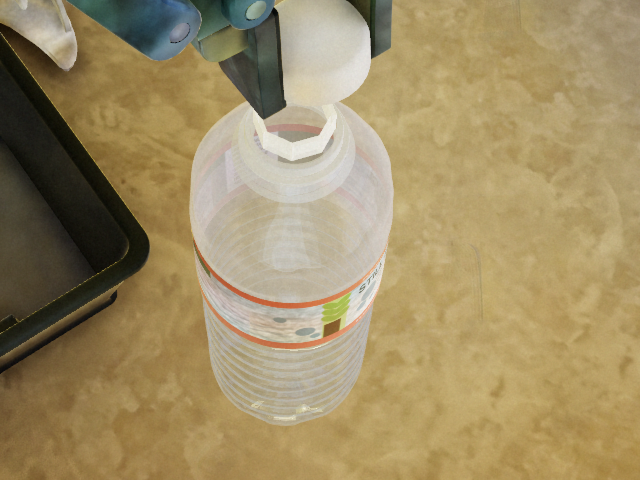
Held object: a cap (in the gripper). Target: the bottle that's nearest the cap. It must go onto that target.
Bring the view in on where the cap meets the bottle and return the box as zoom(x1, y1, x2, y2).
zoom(160, 0, 410, 250)
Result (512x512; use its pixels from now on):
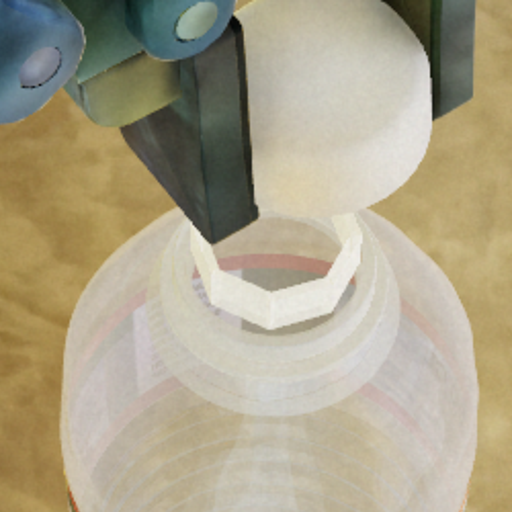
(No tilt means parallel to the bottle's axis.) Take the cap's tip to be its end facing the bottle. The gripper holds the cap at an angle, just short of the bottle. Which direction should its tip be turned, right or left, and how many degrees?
Left, 3.8 degrees
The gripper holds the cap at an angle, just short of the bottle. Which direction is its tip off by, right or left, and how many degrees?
Right, 3.8 degrees
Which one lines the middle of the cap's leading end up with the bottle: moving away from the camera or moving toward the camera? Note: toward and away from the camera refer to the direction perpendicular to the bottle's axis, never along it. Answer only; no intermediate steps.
away
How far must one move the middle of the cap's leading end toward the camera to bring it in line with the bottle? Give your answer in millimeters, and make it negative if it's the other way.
-4.4
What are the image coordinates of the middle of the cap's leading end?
(316, 124)
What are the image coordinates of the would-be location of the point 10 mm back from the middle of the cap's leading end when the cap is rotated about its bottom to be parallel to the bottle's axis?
(319, 75)
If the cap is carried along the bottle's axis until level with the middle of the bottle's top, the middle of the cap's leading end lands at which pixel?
(309, 257)
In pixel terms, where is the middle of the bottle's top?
(276, 228)
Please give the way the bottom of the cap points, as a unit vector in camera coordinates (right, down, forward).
[0.03, 0.48, 0.88]
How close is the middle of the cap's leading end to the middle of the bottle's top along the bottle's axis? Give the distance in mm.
31.1 mm
